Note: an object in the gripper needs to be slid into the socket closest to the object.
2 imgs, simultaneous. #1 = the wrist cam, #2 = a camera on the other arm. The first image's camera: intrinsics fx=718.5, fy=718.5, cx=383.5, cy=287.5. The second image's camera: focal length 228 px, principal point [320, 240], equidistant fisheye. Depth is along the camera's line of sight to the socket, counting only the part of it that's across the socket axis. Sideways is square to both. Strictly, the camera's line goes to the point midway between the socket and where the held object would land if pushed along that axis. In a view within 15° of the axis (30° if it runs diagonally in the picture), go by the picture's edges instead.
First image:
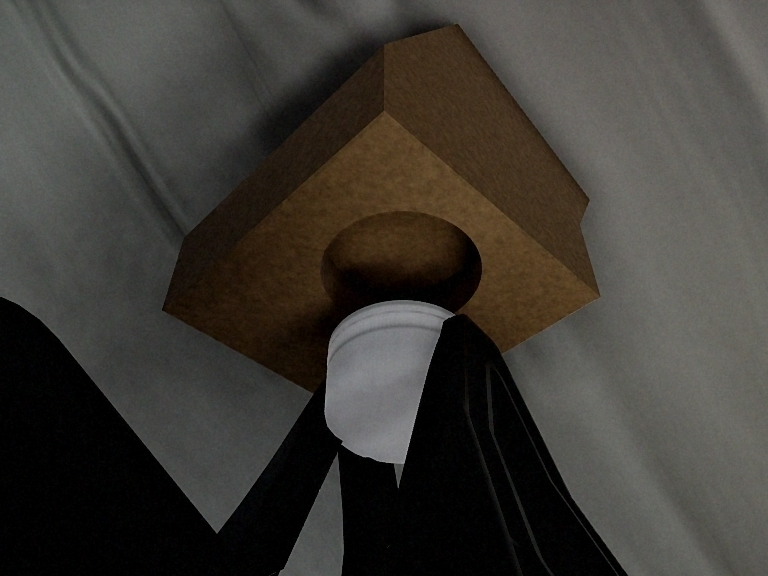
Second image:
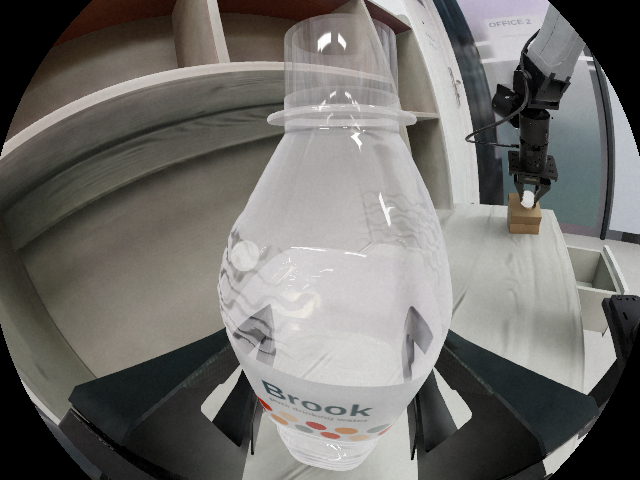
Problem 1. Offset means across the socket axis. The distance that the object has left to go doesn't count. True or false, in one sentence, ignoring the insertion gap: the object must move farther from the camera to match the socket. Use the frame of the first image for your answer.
False, it must not move farther from the camera.
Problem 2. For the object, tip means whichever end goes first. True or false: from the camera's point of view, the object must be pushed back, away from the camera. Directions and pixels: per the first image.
False
